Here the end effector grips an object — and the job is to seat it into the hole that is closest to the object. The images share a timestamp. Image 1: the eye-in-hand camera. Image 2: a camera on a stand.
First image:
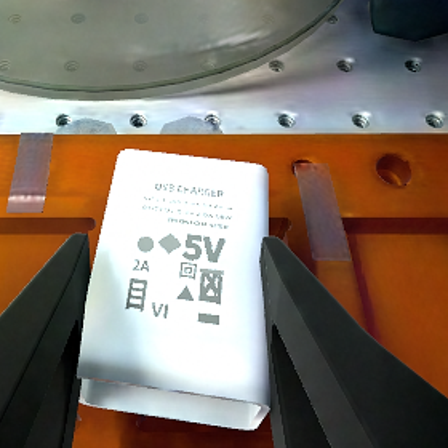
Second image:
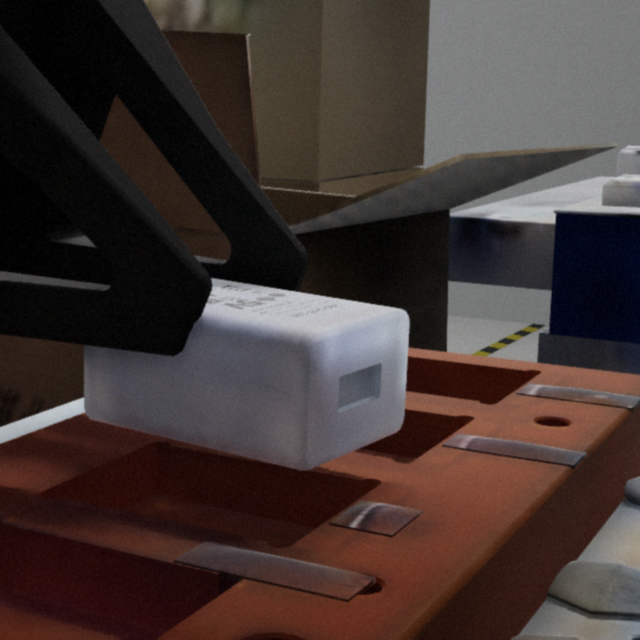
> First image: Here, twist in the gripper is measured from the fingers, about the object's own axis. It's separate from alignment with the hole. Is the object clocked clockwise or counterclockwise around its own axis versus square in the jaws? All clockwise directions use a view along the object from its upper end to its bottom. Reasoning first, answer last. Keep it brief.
Across its bottom, its midline runs from [105, 287] to [253, 308]
Square in the fingers, that would run from [104, 296] to [252, 299]
So it's rolled about 6° clockwise
Answer: Clockwise
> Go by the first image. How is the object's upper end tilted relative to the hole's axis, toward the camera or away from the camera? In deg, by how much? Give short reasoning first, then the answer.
If it were straight, the object would be seen about 19° from end-on
It's seen about 19° from end-on
Its upper end leans 19 - 19 = 0°
Answer: 0°
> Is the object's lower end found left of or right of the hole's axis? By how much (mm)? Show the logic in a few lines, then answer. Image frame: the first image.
Bottom at [178, 297], hole at [222, 312]
Gap along the axis ≈ 8.3 mm
Pushed straight in, it lands at [177, 310]
Its miss has a component of 44.7 px left
Scale that way ≈ 4.38 px/mm
Offset = 44.7 / 4.38 = 10.2 mm
Answer: Left, 10.2 mm
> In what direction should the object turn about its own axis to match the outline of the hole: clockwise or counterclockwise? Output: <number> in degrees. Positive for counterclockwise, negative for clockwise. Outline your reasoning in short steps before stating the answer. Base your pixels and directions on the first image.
Across its bottom, its midline runs from [105, 287] to [253, 308]
Matched to the hole, that would run from [103, 297] to [252, 297]
So it's rolled about 8° clockwise
Answer: 8
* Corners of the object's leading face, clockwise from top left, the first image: [123, 195], [255, 211], [250, 431], [82, 405]
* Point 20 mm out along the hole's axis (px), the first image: [230, 280]
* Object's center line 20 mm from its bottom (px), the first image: [181, 261]
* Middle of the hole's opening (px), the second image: [213, 487]
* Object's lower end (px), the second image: [245, 427]
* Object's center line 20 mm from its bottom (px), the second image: [247, 315]
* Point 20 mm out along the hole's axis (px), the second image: [214, 373]
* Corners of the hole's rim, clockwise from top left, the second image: [32, 495], [156, 440], [386, 481], [287, 549]
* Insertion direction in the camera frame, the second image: [-0.01, 0.98, 0.18]
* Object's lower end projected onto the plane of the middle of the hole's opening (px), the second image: [244, 472]
